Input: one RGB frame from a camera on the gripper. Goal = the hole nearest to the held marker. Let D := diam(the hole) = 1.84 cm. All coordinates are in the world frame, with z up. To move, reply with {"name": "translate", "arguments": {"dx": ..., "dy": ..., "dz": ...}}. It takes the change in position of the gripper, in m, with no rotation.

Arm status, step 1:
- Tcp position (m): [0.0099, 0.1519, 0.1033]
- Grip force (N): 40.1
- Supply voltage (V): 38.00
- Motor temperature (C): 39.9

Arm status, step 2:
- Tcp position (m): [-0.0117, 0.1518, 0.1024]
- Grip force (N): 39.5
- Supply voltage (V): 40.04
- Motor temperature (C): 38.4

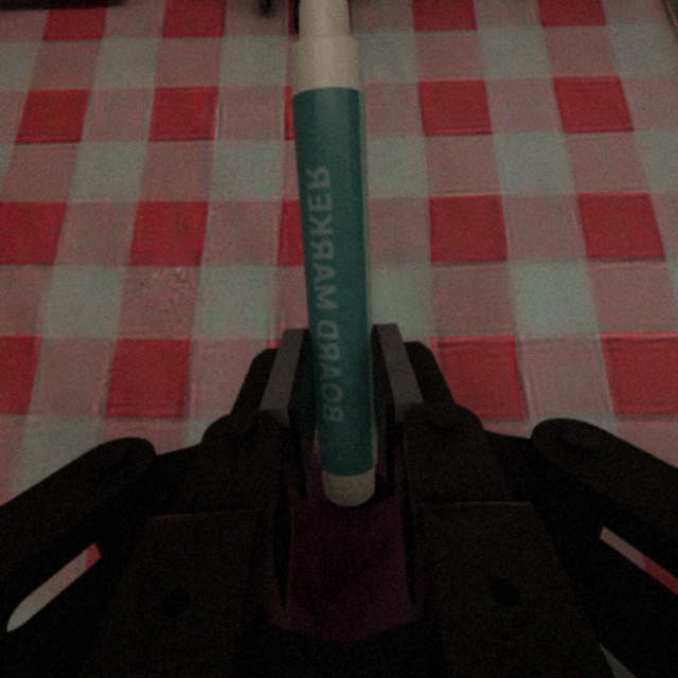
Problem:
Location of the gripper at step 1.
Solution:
[0.0099, 0.1519, 0.1033]
